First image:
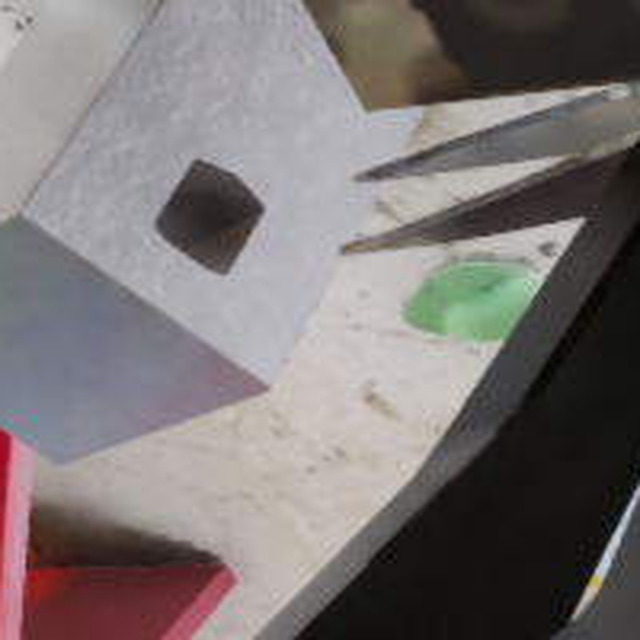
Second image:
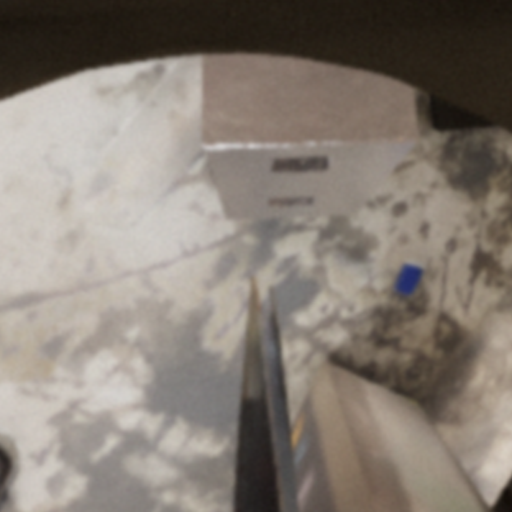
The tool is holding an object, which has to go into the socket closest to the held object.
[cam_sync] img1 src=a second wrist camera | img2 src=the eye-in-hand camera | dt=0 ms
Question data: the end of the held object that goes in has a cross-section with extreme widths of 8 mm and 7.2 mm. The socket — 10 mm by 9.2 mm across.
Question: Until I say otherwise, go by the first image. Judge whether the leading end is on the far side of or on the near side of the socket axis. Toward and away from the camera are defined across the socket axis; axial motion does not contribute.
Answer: Far side
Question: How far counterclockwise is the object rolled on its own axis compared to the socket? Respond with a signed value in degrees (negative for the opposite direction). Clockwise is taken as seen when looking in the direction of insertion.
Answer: +22
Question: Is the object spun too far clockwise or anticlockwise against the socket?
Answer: anticlockwise
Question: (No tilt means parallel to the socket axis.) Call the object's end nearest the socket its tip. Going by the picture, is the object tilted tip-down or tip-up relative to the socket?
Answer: tip-up
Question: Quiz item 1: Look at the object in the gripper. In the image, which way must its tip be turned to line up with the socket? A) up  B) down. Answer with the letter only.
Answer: B
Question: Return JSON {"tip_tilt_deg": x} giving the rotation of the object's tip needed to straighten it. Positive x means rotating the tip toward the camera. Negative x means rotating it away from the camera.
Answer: {"tip_tilt_deg": 7}
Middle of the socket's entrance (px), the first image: (211, 214)
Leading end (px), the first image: (348, 214)
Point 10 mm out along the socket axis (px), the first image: (257, 192)
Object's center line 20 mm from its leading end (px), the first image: (444, 191)
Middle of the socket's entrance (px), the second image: (301, 165)
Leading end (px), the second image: (262, 280)
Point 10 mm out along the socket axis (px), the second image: (304, 228)
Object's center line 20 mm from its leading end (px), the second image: (265, 412)
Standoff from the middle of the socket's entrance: 17.8 mm
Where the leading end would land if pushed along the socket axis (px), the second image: (259, 166)
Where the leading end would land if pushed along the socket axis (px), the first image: (262, 253)
